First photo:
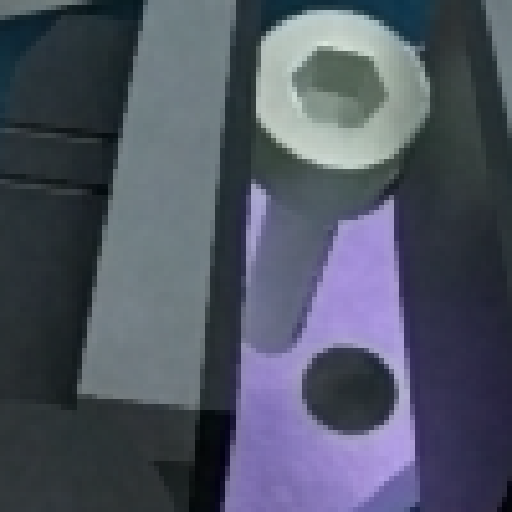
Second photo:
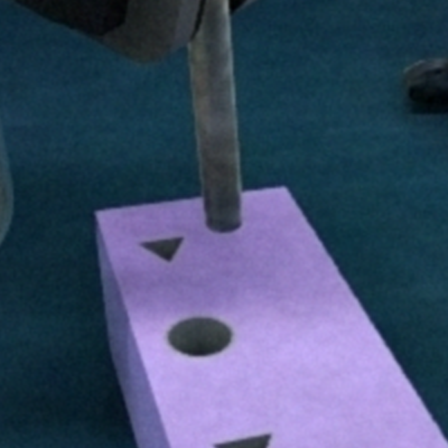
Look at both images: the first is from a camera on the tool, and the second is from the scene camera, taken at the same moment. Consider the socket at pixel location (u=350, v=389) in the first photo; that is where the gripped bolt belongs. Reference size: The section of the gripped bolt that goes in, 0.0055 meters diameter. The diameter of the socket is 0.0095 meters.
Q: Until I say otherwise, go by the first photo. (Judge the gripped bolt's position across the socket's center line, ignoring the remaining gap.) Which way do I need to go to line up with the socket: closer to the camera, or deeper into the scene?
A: Deeper into the scene.
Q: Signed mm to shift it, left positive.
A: -9 mm
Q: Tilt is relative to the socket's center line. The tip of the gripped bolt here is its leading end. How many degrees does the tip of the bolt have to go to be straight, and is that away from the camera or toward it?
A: 4°, toward the camera
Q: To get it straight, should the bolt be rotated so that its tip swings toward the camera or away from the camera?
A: Toward the camera
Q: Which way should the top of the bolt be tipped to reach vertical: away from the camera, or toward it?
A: away
